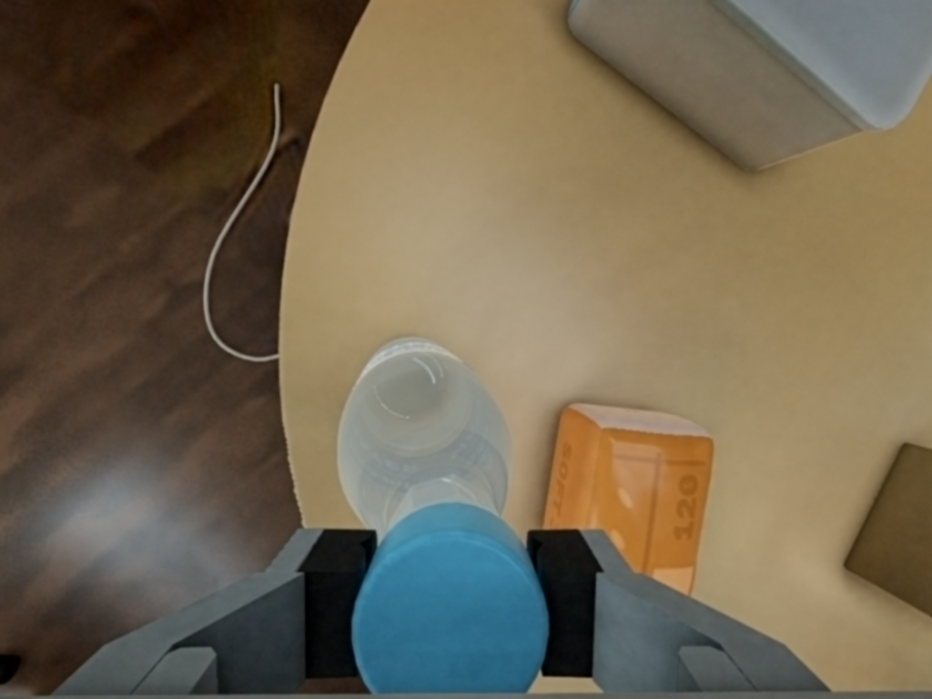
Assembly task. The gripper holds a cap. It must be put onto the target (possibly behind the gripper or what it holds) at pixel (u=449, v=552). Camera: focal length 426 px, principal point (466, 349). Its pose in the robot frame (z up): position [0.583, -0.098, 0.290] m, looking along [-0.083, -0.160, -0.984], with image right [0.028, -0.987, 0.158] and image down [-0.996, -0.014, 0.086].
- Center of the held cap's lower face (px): (451, 582)
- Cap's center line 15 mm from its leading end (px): (450, 633)
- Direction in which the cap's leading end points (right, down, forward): [-0.03, 0.02, 1.00]
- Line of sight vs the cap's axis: 28°
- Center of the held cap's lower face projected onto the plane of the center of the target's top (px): (445, 554)
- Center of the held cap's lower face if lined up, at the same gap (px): (455, 579)
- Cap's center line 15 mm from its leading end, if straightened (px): (463, 642)
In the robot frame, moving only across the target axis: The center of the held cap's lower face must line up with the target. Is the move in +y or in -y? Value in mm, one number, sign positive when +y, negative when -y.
-1
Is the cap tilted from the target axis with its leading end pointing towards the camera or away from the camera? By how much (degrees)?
Away, 7°
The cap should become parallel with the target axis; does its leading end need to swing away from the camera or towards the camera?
Towards
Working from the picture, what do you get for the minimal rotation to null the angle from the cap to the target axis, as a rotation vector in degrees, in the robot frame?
[8, -6, 0]
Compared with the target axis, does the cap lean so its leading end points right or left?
Right
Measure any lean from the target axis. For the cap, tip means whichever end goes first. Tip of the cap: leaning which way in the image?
Right
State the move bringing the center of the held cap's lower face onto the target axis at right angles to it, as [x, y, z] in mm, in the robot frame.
[0.4, -0.8, 0.0]
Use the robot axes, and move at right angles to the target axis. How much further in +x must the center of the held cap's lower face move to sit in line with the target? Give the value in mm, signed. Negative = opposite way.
0
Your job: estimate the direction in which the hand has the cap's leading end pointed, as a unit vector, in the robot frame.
[-0.10, -0.13, -0.99]
